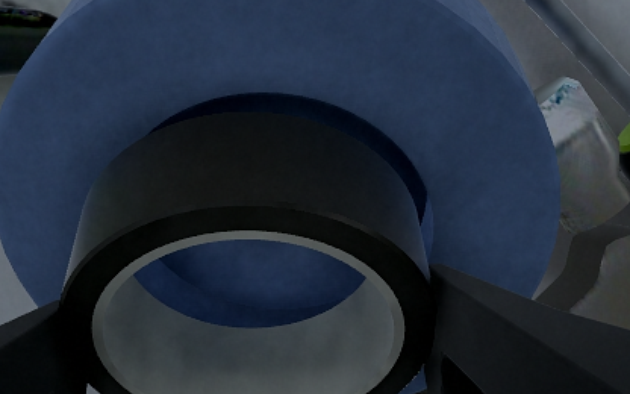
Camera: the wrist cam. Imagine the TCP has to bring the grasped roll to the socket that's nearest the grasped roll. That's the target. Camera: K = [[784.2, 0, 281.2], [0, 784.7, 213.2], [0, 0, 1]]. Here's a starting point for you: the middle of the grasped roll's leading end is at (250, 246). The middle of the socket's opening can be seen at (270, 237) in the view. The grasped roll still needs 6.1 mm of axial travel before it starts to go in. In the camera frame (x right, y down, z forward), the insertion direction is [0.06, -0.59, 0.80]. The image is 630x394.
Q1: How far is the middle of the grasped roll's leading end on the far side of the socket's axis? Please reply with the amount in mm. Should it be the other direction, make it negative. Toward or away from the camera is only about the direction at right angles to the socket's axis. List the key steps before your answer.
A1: Leading end at (250, 246), socket at (270, 237)
Gap along the axis ≈ 6.1 mm
Pushed straight in, it lands at (254, 222)
Its miss has a component of 12.2 px toward the camera
Scale that way ≈ 4.96 px/mm
Offset = 12.2 / 4.96 = 2.5 mm
So: -2.5
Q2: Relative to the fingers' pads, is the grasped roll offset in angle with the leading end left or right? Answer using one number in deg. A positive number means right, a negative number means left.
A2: 0
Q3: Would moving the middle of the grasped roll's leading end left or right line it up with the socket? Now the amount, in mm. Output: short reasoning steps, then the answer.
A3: Leading end at (250, 246), socket at (270, 237)
Gap along the axis ≈ 6.1 mm
Pushed straight in, it lands at (254, 222)
Its miss has a component of 17.8 px left
Scale that way ≈ 6.27 px/mm
Offset = 17.8 / 6.27 = 2.8 mm
So: 2.8 mm right
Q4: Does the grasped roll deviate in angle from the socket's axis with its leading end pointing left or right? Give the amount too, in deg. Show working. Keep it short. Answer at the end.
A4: Leading end at (250, 246)
10 mm back along its center line: (250, 296)
If it were straight, that would be at (244, 290)
The difference has a component of 5.9 px right
At about 7.02 px/mm, that's 5.9 / 7.02 = 0.8 mm
Its rear end leans asin(0.8 / 10) = 5° that way, so its leading end points left
So: 5° left
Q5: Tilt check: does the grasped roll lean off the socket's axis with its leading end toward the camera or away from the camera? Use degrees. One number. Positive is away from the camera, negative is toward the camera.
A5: -6
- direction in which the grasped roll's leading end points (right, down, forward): [-0.02, -0.68, 0.73]
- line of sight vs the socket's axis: 38°
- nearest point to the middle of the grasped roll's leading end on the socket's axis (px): (267, 261)
